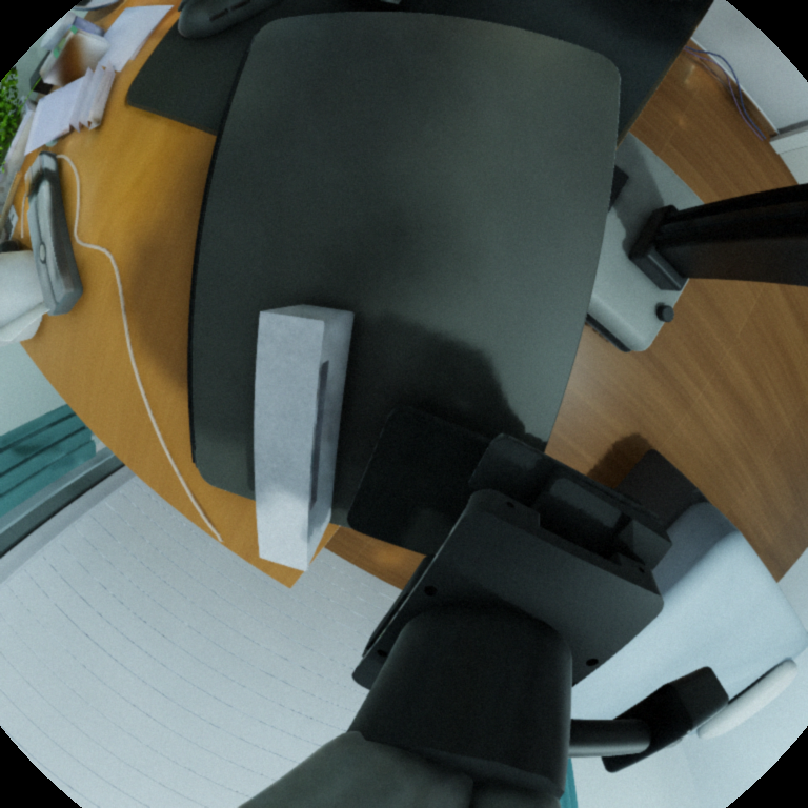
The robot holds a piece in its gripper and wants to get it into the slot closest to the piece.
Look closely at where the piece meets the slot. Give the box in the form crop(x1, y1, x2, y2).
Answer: crop(200, 280, 530, 610)
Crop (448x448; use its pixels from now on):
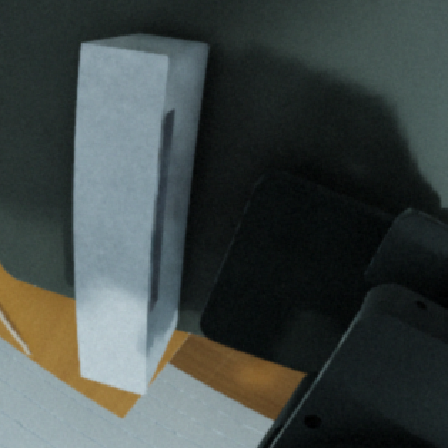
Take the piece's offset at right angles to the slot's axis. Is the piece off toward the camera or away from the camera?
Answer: away from the camera
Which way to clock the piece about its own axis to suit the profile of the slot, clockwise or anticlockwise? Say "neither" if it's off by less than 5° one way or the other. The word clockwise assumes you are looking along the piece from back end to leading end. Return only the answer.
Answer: neither
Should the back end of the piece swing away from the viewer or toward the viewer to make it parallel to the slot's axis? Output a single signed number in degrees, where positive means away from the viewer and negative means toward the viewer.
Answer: -8.1
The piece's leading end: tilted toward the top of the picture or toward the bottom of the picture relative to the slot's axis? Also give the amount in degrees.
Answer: up, 9.5°
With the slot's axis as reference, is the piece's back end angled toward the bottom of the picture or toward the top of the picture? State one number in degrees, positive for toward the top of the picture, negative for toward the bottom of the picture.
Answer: -9.5
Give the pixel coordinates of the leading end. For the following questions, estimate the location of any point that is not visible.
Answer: x=225, y=255
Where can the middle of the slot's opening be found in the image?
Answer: x=160, y=218
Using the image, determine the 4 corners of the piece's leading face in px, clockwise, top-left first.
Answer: x=260, y=171, x=258, y=180, x=196, y=328, x=200, y=314
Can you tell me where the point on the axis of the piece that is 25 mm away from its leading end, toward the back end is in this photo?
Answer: x=288, y=279
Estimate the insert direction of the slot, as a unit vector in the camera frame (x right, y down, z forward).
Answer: [-0.98, -0.20, 0.04]
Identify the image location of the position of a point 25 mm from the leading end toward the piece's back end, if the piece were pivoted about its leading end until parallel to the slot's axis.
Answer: x=292, y=269
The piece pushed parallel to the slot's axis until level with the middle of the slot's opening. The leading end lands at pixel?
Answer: x=164, y=241
